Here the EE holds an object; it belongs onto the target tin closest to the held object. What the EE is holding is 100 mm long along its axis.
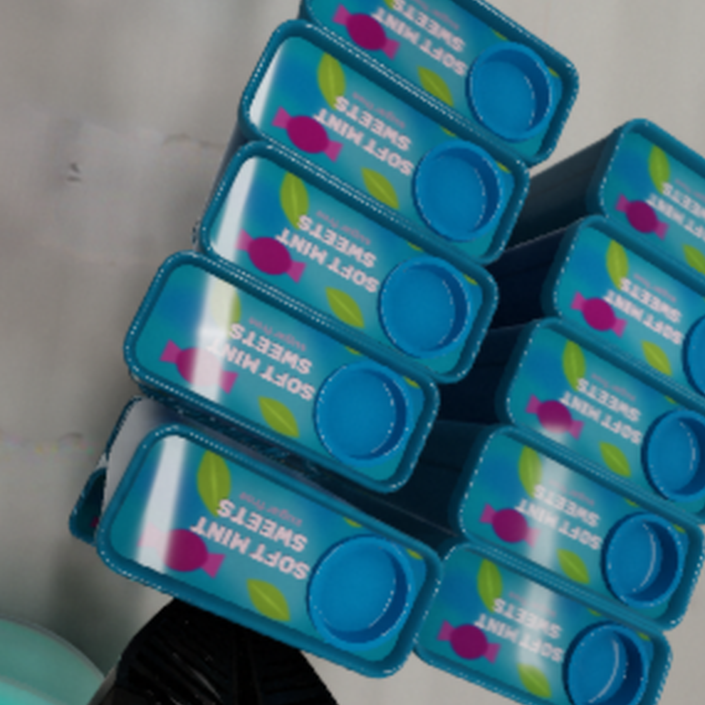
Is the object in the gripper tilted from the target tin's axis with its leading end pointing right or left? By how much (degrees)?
Left, 3°
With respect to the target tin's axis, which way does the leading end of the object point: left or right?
Left
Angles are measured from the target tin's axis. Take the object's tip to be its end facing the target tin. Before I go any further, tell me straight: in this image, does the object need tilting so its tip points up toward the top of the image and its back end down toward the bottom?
No
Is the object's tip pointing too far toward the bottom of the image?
No
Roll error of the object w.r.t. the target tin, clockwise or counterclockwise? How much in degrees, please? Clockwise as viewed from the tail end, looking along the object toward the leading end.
Clockwise, 1°
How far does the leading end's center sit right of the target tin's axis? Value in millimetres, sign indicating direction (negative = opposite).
2.5
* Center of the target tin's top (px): (196, 463)
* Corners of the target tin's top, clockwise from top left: (131, 390), (289, 465), (258, 533), (97, 460)
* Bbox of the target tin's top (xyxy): [97, 390, 289, 533]
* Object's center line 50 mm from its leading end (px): (231, 498)
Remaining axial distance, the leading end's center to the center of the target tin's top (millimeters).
Unclear from nearly end-on: about 0 to 21 mm. A look from the side would settle it.
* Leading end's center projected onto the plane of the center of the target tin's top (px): (201, 462)
